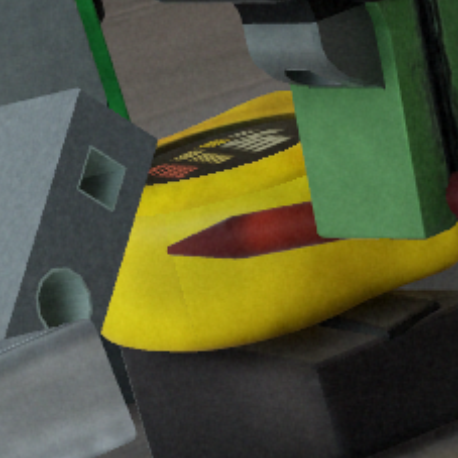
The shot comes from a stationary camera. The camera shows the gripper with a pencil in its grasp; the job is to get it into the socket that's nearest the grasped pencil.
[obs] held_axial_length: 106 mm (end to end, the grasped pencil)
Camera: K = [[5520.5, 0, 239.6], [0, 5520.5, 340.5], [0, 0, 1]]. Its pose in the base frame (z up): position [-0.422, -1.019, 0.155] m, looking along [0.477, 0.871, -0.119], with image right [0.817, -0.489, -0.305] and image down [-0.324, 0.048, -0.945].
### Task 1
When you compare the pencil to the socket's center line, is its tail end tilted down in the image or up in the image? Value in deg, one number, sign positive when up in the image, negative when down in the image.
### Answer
0
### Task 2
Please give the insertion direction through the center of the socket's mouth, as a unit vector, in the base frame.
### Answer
[-0.23, 0.97, 0.00]
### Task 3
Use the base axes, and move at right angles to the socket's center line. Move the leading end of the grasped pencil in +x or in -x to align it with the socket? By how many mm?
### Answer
1.5 mm -x
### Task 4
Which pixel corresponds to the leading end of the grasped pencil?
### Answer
(168, 250)
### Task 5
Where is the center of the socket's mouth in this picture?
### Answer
(64, 303)
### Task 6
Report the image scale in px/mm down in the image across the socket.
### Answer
6.0
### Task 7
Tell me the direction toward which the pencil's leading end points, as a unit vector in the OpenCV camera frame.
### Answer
[-0.65, 0.11, 0.75]
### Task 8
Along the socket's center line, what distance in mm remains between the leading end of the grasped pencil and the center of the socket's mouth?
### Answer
27.3 mm
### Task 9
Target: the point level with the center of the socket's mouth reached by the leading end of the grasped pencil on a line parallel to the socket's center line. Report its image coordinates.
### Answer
(61, 272)
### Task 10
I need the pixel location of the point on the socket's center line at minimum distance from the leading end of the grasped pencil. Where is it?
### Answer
(171, 282)
